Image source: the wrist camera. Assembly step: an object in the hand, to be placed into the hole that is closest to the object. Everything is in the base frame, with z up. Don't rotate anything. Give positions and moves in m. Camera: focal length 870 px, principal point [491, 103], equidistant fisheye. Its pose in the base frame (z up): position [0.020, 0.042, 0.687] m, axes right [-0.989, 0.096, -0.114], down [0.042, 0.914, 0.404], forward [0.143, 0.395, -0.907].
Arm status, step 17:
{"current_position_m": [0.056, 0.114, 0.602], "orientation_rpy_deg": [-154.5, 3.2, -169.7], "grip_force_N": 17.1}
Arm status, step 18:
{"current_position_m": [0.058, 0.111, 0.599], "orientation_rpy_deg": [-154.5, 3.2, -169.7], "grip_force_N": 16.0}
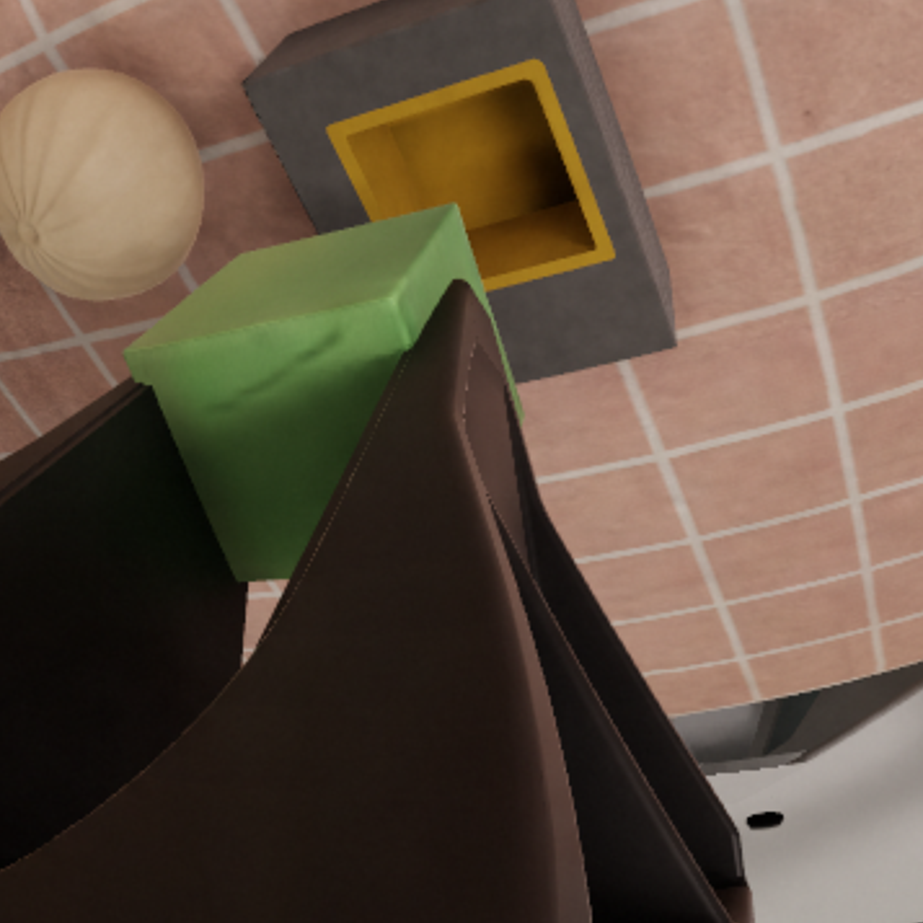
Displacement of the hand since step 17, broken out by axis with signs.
[0.002, -0.003, -0.003]
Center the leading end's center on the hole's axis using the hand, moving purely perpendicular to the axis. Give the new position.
[0.049, 0.109, 0.599]
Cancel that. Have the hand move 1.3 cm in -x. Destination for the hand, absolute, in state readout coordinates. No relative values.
[0.045, 0.111, 0.599]
